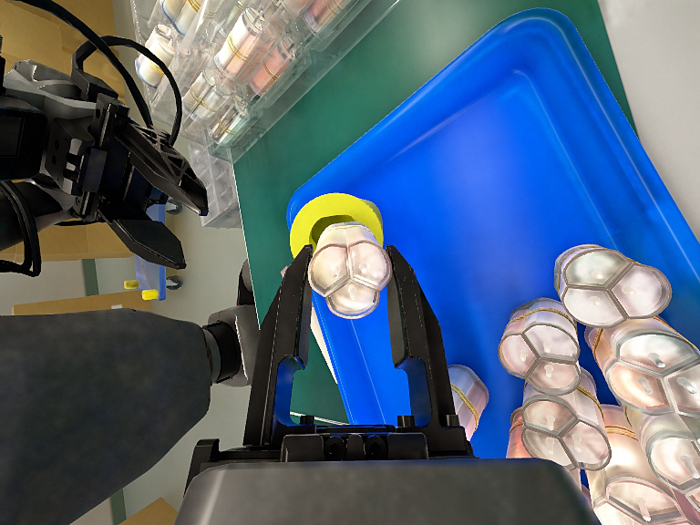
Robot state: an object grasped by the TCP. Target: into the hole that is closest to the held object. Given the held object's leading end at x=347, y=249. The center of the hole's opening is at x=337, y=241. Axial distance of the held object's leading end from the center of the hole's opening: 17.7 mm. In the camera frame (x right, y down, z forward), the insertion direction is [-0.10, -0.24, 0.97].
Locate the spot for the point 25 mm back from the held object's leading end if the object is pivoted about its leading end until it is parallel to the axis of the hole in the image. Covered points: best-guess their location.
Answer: x=351, y=258

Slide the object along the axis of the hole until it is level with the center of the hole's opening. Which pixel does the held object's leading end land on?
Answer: x=345, y=245

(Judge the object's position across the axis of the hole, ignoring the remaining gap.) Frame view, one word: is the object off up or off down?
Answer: down

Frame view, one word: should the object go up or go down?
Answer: up

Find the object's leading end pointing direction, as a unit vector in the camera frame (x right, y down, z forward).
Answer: [-0.03, -0.23, 0.97]

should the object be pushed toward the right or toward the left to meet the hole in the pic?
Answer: toward the left

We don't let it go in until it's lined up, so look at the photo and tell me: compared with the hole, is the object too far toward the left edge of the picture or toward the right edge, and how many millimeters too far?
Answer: Toward the right edge, 5.6 mm

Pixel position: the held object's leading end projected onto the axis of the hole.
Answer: x=338, y=245
